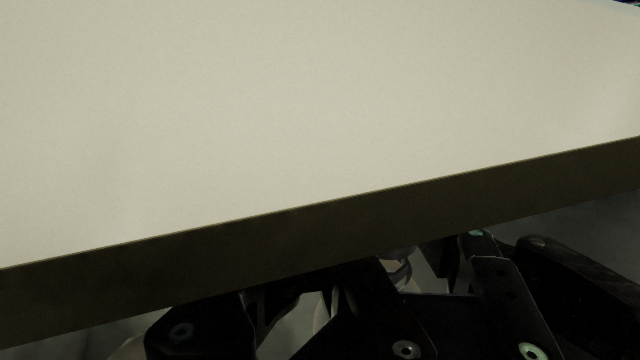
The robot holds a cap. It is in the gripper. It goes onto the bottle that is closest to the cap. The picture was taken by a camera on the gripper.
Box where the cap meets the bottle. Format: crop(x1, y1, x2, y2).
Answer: crop(330, 210, 430, 310)
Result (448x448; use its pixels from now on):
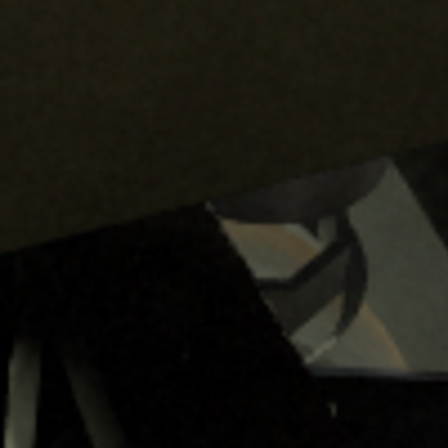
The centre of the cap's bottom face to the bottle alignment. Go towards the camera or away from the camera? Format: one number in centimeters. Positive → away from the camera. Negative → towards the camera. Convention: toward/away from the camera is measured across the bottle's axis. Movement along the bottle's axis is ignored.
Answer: -0.52
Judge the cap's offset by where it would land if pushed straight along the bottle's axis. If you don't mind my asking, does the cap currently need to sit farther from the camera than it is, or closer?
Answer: closer
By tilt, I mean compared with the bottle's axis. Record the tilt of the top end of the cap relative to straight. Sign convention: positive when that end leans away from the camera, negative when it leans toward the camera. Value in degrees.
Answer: 4°
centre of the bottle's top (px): [240, 203]
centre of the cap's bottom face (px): [250, 124]
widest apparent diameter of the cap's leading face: 283 px
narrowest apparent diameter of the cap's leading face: 188 px
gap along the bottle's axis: 0.60 cm
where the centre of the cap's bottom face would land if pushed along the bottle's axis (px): [243, 164]
